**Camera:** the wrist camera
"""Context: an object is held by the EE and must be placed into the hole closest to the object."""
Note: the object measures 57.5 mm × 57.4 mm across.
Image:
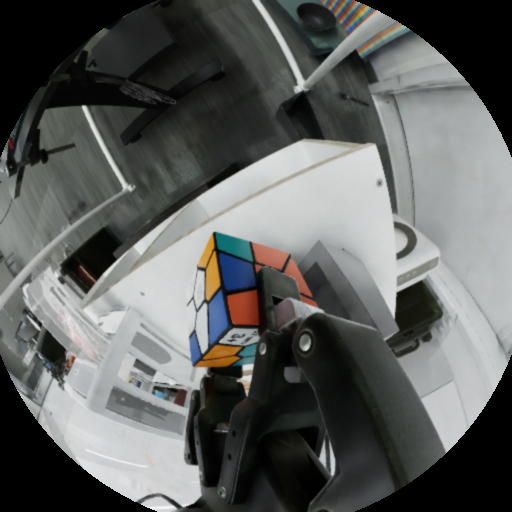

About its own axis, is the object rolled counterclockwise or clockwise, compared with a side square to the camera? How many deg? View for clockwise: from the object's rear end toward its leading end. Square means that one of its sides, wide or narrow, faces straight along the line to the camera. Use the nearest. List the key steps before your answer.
Across its leading end, its midline runs from (268, 278) to (295, 346)
Square to the camera, that would run from (282, 269) to (278, 349)
So it's rolled about 34° counterclockwise
Final answer: Counterclockwise, 34°
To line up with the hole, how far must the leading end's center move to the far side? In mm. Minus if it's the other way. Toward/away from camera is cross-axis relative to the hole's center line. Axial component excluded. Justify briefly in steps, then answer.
Leading end at (280, 309), hole at (307, 318)
Gap along the axis ≈ 24.2 mm
Pushed straight in, it lands at (304, 310)
Its miss has a component of 3.2 px to the far side
Scale that way ≈ 0.97 px/mm
Offset = 3.2 / 0.97 = 3.3 mm
Final answer: -3.3
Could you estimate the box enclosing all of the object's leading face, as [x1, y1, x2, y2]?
[251, 252, 328, 362]
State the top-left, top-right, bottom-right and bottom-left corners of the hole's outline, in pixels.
(316, 261), (358, 332), (295, 369), (272, 307)
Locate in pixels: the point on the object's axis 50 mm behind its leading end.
(212, 304)
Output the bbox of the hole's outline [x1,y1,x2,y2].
[272, 261, 358, 369]
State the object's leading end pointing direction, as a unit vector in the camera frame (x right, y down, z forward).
[0.83, 0.21, 0.52]
